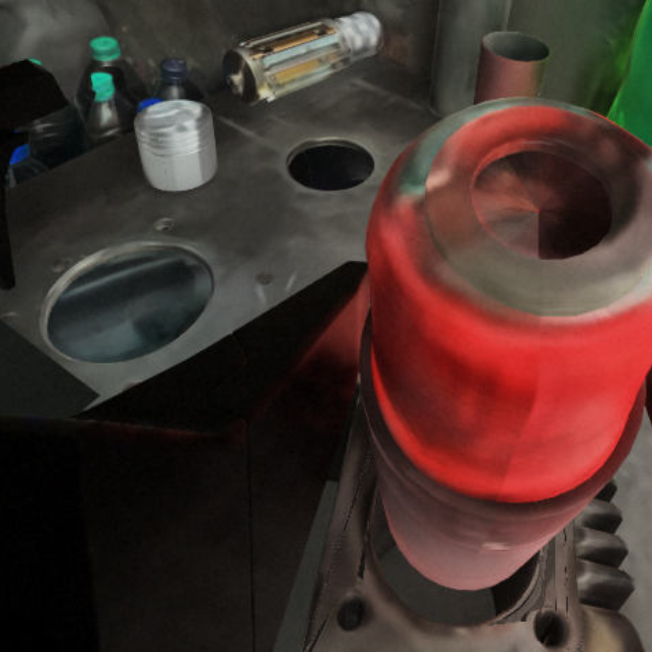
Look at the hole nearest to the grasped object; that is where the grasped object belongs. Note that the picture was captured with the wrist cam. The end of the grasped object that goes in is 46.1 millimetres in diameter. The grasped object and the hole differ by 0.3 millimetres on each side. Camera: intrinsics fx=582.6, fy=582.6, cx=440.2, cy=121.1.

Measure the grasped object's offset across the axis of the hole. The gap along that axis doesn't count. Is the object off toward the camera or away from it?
away

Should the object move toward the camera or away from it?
toward

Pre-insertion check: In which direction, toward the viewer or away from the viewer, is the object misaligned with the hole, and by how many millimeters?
Away from the viewer, 5 mm

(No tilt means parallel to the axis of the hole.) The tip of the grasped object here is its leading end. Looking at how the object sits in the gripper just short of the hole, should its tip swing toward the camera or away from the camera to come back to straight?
Its tip should swing 14° toward the camera.

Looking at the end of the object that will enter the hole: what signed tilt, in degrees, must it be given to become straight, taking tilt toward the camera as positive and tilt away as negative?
14°
